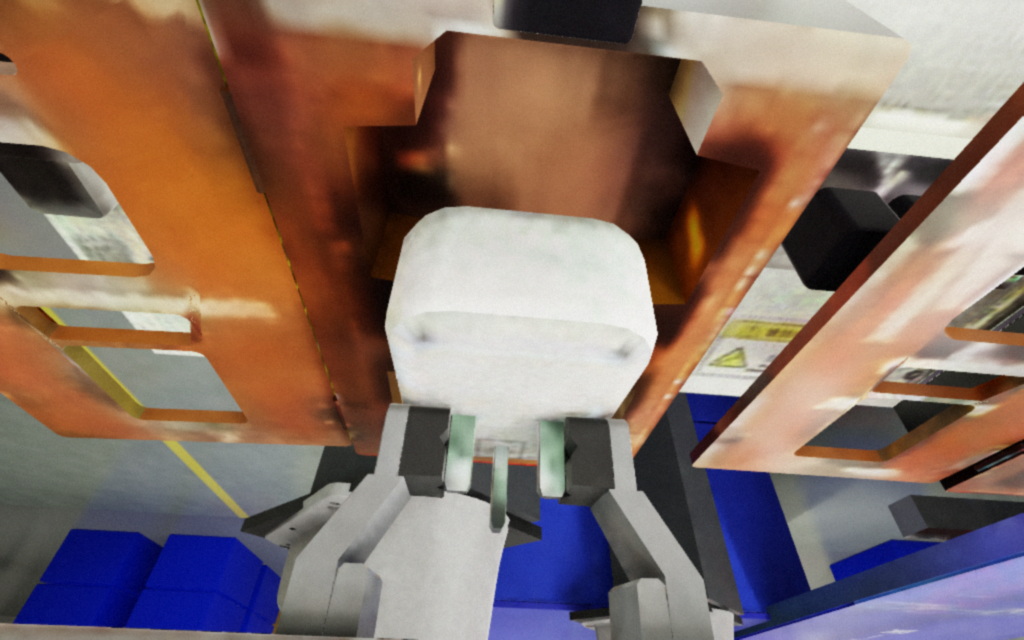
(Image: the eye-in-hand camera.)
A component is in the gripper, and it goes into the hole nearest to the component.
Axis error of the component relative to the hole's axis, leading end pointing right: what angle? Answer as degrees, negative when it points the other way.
1

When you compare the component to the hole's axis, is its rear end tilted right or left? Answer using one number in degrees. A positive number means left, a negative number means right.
1

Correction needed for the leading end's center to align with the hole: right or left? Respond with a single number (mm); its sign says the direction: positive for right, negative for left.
7.8

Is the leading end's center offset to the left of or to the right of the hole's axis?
left

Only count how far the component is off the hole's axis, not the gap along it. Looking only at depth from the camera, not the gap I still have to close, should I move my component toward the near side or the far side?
Toward the near side.

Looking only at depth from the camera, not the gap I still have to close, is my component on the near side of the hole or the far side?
It's on the far side.

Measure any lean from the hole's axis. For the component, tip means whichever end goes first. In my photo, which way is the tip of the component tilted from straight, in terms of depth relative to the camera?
Toward the camera

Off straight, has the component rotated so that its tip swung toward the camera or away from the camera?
Toward the camera

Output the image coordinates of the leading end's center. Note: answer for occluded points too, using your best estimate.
[513, 310]

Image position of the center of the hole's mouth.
[542, 231]

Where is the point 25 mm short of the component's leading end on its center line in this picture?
[510, 390]

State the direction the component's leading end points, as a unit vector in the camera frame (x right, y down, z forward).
[0.03, -0.82, 0.57]

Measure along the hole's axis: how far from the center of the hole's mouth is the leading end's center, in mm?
6.2 mm

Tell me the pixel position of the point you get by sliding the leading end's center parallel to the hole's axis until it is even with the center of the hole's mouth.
[513, 295]

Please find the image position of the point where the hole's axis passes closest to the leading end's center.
[543, 247]

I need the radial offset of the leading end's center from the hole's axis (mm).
24.5
